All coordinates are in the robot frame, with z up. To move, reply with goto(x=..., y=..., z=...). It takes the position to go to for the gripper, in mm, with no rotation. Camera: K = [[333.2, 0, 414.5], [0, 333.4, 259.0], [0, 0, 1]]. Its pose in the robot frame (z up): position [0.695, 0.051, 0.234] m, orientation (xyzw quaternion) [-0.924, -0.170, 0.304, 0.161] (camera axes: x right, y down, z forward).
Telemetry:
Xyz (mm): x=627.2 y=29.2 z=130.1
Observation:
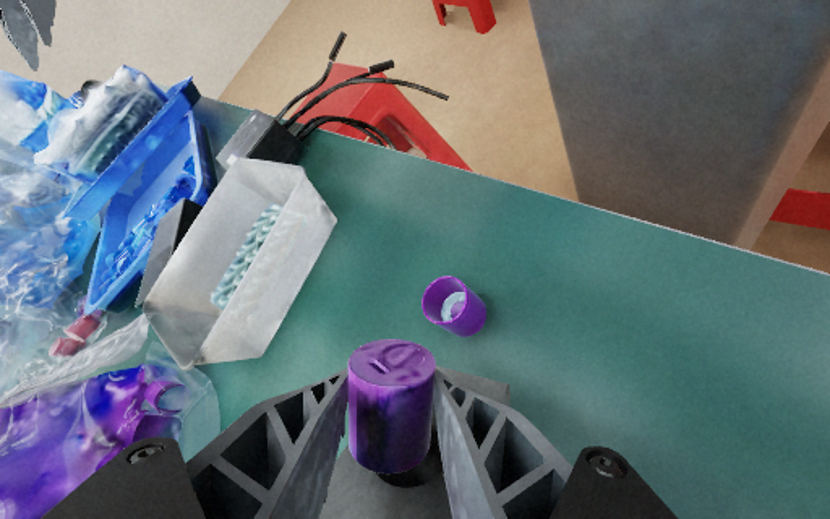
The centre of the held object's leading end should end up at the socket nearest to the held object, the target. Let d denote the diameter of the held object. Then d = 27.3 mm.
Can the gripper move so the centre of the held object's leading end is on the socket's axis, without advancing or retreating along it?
goto(x=631.9, y=32.9, z=127.1)
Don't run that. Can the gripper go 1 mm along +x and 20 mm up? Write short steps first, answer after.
Now at x=627.2 y=29.2 z=130.1
Move by x=1.0 y=0.0 z=20.0
x: 627.2 + 1.0 = 628.2
y: 29.2 + 0.0 = 29.2
z: 130.1 + 20.0 = 150.1
Answer: goto(x=628.2, y=29.2, z=150.1)
